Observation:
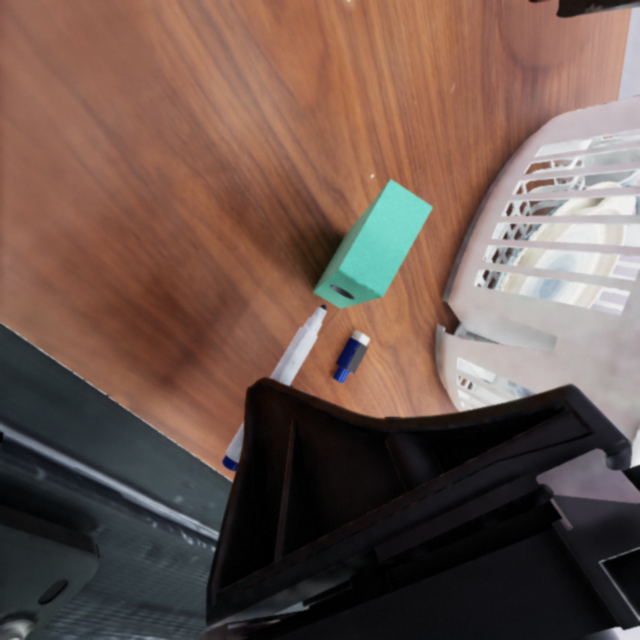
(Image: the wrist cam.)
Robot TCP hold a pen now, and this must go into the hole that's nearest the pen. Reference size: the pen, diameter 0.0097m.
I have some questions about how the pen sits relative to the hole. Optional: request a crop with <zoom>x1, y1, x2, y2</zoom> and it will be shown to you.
<zoom>240, 240, 390, 390</zoom>
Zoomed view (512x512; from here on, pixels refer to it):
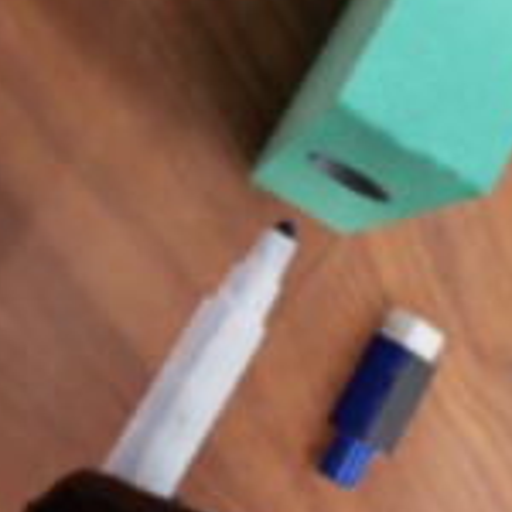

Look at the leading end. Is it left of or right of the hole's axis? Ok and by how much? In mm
left, 4 mm

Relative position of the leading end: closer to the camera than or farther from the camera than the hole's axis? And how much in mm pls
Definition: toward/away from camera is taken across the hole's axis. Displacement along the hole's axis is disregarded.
Can't tell exactly from this view: probably between 7 mm closer and 4 mm farther. A closer look or another angle would help.
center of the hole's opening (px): (349,178)
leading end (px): (289,222)
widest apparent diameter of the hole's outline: 84 px
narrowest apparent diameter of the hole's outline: 17 px
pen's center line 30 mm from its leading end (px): (180,406)
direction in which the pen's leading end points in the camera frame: [0.50, -0.85, 0.16]
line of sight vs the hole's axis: 78°
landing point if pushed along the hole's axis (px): (326,158)
